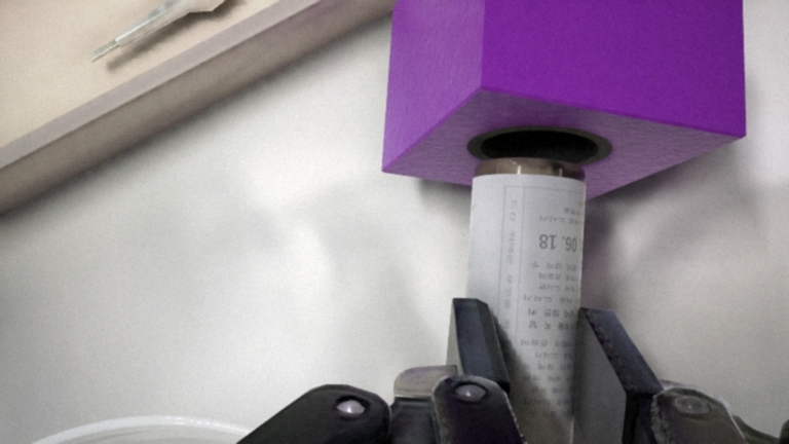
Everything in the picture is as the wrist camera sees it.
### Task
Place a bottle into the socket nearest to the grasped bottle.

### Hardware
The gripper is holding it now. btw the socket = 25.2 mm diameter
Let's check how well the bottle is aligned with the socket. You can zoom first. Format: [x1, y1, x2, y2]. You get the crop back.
[320, 4, 760, 444]
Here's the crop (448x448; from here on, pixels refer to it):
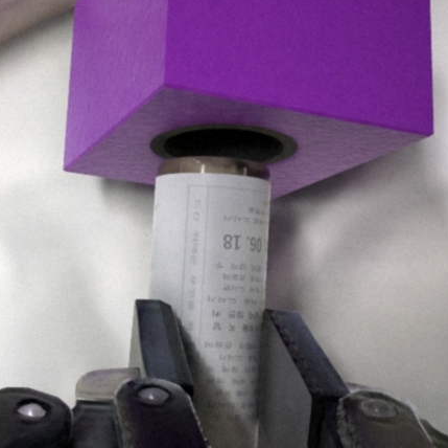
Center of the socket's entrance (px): [222, 148]
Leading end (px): [213, 164]
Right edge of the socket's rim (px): [283, 148]
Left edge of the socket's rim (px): [163, 147]
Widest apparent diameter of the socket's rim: 120 px
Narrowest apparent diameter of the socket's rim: 37 px
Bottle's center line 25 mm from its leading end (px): [207, 282]
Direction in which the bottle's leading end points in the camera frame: [0.07, -0.99, 0.08]
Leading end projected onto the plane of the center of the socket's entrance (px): [214, 147]
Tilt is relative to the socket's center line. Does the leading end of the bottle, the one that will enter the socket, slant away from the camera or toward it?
toward
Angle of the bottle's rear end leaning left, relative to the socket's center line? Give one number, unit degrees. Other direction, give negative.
1
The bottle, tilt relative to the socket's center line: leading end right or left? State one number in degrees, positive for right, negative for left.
1
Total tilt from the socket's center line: 8°
